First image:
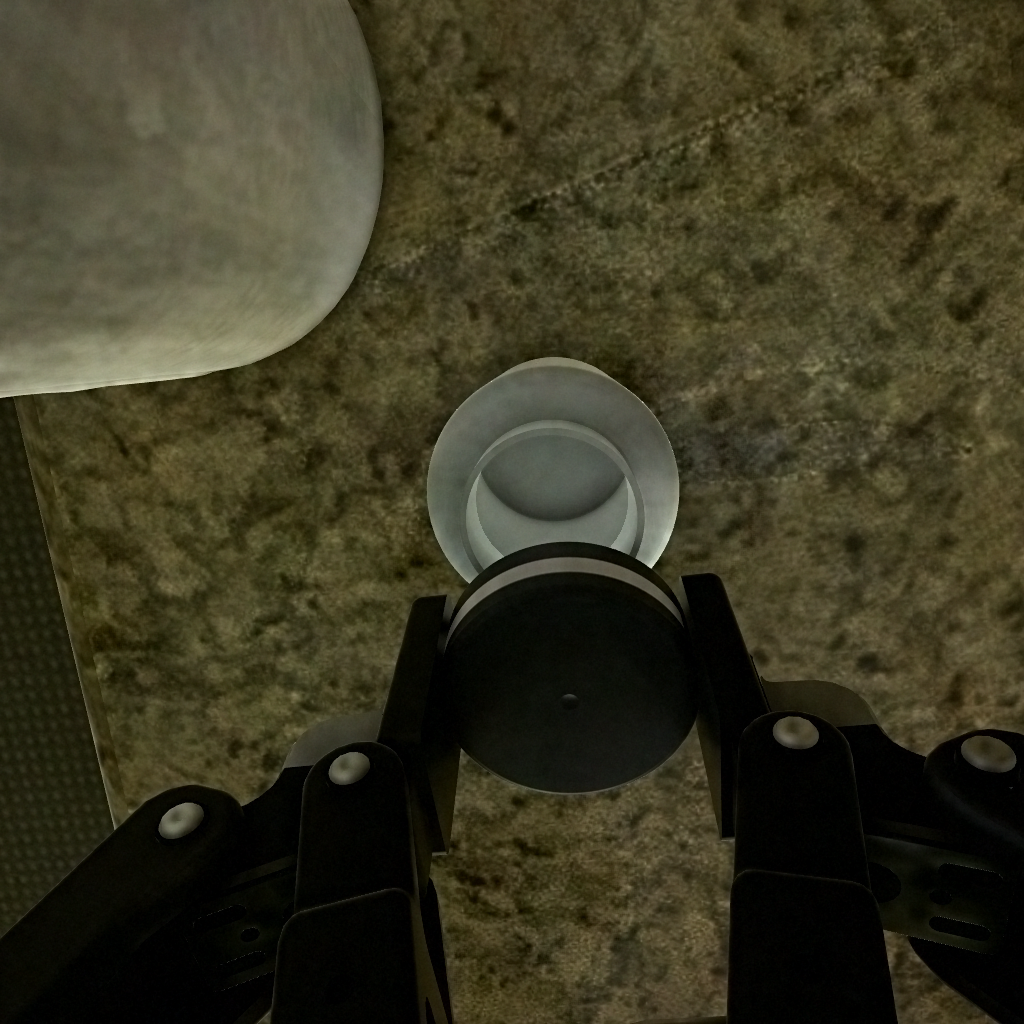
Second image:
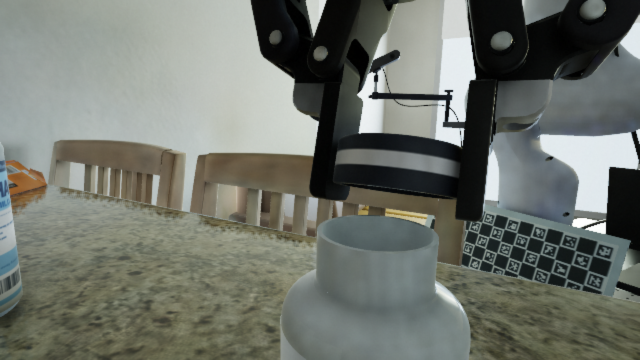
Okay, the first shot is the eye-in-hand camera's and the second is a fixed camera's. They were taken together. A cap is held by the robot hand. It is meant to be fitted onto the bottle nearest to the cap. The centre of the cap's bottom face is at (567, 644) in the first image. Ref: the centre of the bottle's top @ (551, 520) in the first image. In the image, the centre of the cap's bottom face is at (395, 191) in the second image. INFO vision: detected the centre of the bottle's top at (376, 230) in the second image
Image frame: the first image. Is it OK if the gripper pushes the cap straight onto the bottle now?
Not yet. Swing the cap's rear end 13.8° towards the camera, pivoting on its leading end. Shift the cap 2.4 mm left and 19.6 mm towards the camera. Then guide it straight on.
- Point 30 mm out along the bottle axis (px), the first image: (549, 571)
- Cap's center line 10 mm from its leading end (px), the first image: (568, 683)
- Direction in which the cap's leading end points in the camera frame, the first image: [0.04, -0.44, 0.90]
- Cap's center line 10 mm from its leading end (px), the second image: (399, 159)
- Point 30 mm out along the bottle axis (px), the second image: (382, 116)
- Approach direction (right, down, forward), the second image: [-0.02, 0.99, 0.17]
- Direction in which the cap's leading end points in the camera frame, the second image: [-0.14, 0.99, -0.04]
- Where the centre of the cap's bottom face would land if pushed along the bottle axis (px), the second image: (393, 213)
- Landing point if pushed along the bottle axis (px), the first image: (566, 629)
